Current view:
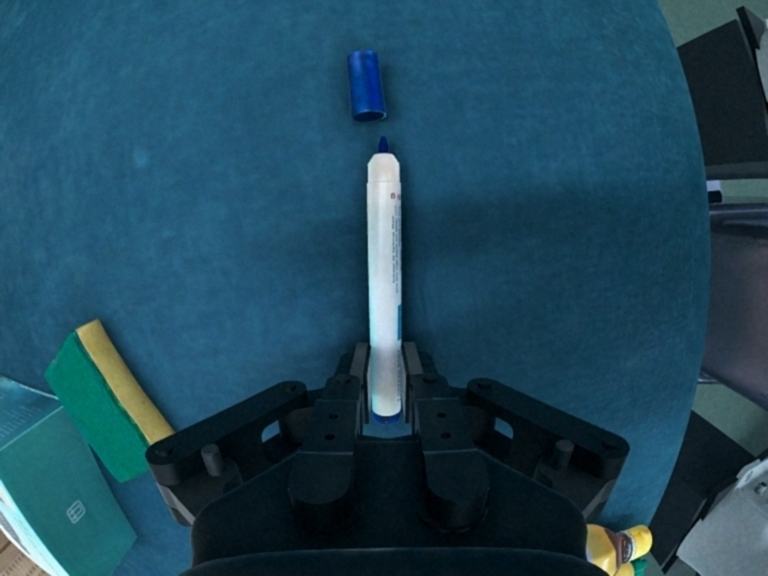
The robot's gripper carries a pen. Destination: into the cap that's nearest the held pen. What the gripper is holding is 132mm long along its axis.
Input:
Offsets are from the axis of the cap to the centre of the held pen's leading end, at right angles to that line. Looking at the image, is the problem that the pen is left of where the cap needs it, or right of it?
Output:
It's right of it.
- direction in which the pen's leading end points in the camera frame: [-0.01, -0.98, -0.21]
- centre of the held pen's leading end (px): [383, 136]
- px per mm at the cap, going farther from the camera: 0.7
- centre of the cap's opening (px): [368, 116]
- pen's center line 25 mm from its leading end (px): [384, 194]
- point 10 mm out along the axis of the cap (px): [371, 138]
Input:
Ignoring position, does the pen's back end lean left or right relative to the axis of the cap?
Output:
left
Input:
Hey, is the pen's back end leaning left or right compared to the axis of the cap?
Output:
left
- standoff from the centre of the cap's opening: 10.0 mm
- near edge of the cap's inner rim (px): [367, 111]
